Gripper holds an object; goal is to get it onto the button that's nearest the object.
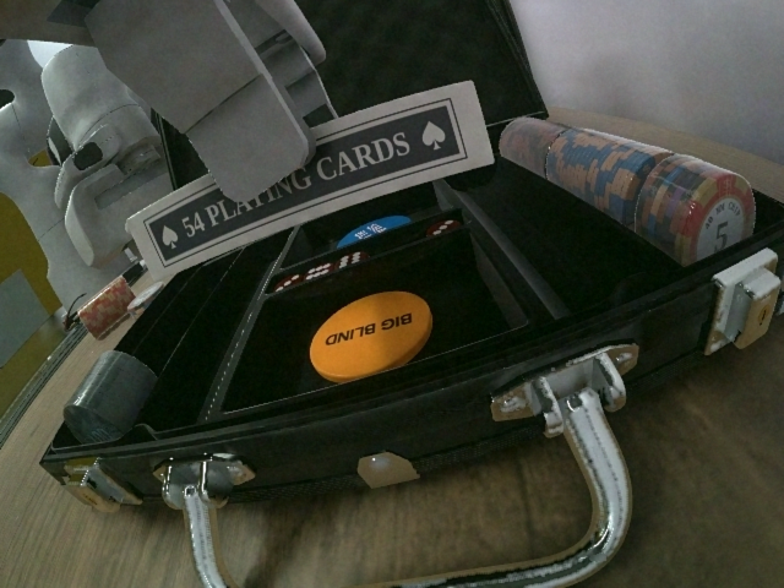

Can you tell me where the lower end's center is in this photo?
[322, 198]
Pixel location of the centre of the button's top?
[367, 328]
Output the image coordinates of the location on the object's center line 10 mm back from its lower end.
[310, 168]
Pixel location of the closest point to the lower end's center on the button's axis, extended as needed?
[307, 202]
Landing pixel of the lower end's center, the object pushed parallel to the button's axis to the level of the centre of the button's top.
[381, 329]
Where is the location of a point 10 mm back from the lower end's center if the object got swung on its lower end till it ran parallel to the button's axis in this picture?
[309, 169]
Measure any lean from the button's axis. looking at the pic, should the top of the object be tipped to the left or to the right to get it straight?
left
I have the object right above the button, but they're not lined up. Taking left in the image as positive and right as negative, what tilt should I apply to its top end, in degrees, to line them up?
3°
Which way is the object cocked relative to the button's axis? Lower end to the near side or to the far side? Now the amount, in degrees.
5° to the near side
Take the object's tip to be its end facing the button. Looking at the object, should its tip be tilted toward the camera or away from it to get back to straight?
away
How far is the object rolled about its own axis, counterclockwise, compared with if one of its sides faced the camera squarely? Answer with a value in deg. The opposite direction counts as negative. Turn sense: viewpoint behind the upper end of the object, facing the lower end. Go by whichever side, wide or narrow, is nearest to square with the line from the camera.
-12
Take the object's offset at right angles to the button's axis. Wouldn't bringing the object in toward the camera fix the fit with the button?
No
